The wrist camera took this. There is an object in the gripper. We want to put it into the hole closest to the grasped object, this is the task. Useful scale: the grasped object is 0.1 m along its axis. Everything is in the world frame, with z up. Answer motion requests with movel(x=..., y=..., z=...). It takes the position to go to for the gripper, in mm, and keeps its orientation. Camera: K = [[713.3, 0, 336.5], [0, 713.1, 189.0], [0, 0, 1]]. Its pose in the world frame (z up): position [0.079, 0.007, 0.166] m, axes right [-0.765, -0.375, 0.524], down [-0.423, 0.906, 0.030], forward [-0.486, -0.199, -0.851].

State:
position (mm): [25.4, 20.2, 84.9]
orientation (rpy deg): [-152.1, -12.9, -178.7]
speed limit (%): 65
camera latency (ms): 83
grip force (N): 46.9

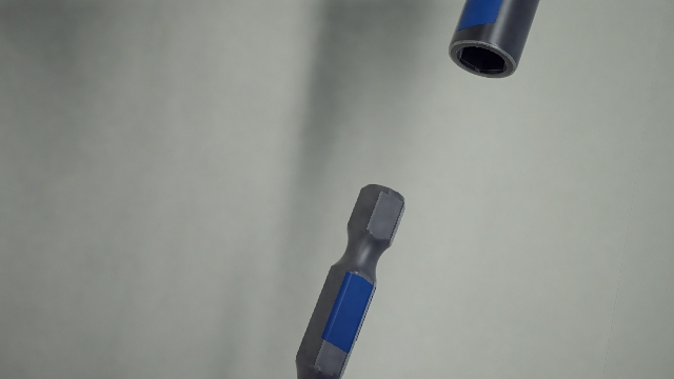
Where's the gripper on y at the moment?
20.2
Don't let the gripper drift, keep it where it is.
movel(x=25.4, y=20.2, z=84.9)
